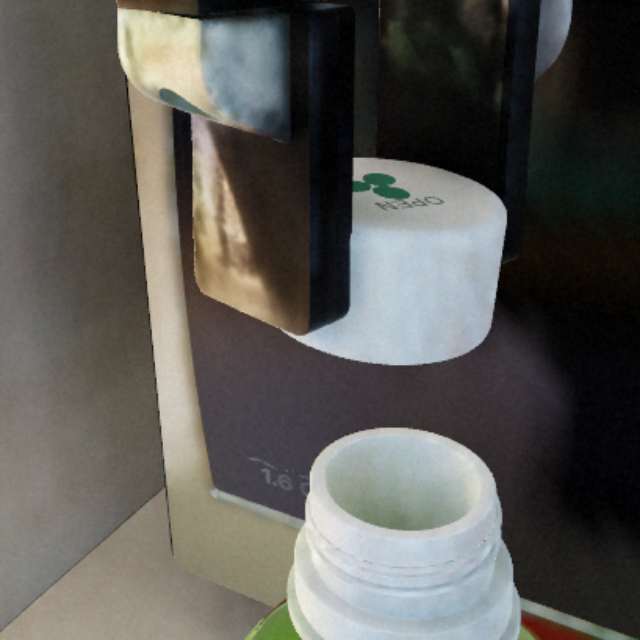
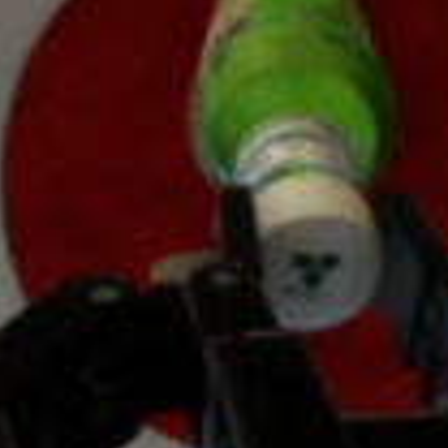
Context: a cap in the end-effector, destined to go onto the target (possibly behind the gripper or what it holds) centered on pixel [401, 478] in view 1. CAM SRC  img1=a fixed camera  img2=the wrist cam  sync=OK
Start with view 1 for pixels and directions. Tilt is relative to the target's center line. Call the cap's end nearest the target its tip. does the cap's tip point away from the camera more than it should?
no
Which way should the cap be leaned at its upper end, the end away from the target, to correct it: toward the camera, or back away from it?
Toward the camera
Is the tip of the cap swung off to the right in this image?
No.
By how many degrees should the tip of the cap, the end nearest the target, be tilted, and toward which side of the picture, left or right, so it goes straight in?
6° to the right
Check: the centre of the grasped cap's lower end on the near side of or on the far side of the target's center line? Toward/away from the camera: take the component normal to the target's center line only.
Far side
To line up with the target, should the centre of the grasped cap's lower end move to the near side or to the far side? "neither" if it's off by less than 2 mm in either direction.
Near side
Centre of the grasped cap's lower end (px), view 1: (372, 312)
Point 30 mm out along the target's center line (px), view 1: (401, 282)
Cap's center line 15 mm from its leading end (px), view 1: (384, 207)
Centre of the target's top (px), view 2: (297, 204)
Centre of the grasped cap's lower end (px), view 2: (303, 230)
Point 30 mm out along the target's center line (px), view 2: (299, 267)
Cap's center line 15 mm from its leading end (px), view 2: (312, 269)
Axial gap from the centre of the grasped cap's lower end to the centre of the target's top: 23.5 mm
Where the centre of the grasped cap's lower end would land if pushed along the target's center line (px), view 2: (301, 184)
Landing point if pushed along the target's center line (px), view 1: (373, 459)
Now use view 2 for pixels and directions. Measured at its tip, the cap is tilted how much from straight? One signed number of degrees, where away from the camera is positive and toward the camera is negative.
-4°
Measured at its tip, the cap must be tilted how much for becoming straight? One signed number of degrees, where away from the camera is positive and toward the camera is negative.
+4°
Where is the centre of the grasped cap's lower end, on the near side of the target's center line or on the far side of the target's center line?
Near side
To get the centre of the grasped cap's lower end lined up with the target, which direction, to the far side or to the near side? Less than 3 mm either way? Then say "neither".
Far side
